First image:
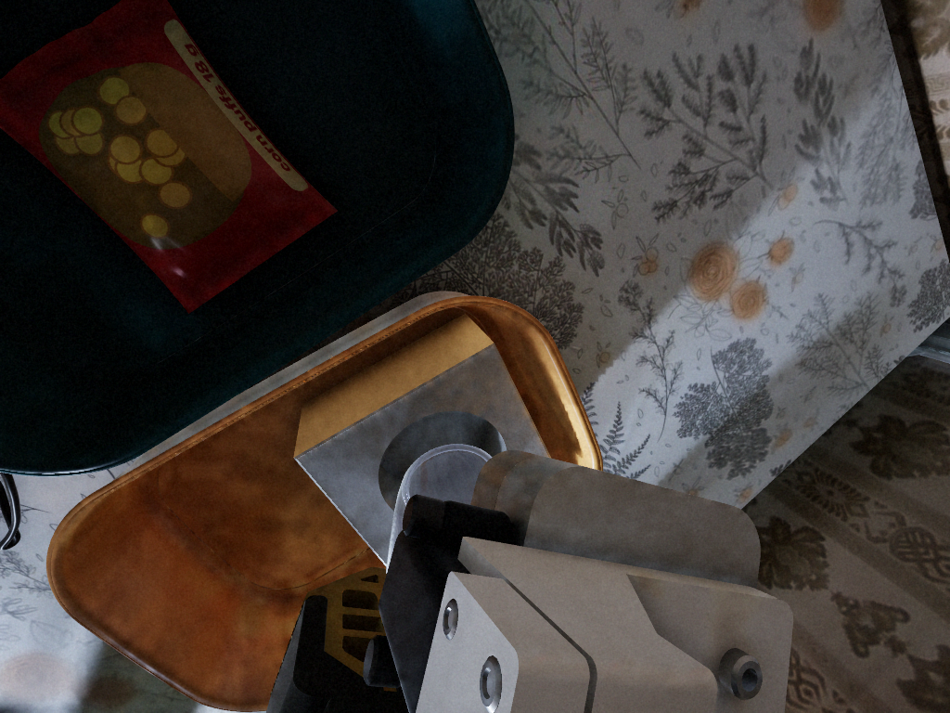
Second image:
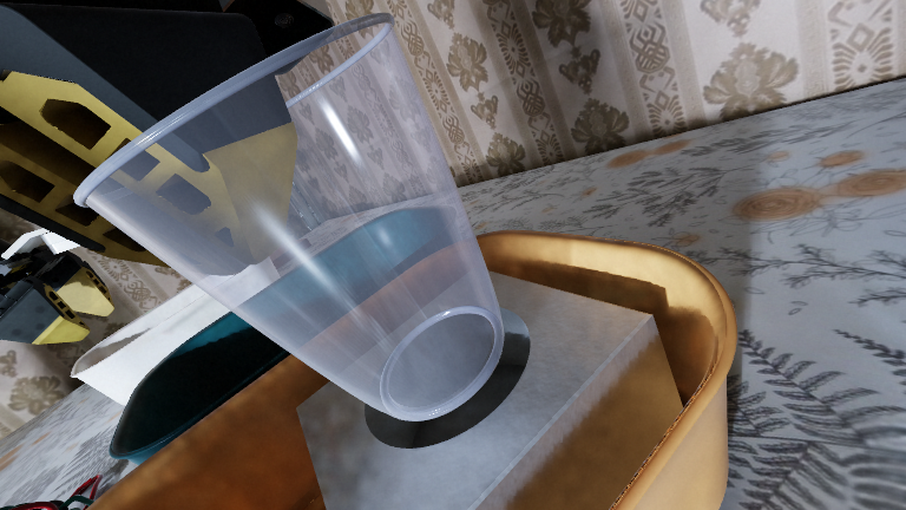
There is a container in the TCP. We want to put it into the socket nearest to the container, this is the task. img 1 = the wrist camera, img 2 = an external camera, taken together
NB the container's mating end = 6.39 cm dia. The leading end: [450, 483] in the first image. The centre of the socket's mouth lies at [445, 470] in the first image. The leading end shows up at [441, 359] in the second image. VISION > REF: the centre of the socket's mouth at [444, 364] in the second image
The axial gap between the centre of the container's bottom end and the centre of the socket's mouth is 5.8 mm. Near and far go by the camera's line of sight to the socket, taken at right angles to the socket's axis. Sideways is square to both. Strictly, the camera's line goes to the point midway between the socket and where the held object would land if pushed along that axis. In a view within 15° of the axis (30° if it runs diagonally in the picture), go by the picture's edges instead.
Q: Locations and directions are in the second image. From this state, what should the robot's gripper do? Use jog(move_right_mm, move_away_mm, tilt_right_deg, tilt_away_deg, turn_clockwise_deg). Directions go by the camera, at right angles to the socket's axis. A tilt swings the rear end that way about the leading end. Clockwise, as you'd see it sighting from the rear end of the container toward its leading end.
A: jog(-0.3, 4.6, 4, 3, 0)

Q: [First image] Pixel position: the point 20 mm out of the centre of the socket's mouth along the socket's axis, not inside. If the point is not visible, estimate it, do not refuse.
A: [454, 494]

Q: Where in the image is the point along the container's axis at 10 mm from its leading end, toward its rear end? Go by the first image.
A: [454, 497]

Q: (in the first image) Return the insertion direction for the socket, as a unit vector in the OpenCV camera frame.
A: [-0.27, -0.34, 0.90]

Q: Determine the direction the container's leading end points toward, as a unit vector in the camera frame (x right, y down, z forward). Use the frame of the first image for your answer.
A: [-0.22, -0.41, 0.89]

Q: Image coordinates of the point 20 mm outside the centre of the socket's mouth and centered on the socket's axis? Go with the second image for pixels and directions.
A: [418, 324]

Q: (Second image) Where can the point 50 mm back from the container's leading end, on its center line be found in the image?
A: [359, 249]

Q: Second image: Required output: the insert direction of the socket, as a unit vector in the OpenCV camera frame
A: [0.44, 0.82, 0.37]

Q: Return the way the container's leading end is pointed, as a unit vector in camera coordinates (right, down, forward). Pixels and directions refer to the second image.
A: [0.48, 0.77, 0.42]

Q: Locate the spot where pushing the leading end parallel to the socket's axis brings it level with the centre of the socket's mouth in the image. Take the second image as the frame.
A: [449, 370]

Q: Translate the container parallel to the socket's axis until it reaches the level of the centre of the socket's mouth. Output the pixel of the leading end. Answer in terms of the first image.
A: [448, 477]

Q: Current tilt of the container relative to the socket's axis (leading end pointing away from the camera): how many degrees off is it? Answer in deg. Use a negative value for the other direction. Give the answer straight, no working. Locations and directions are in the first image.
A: -3

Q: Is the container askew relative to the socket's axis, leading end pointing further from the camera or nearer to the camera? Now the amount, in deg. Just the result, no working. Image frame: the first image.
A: nearer, 3°
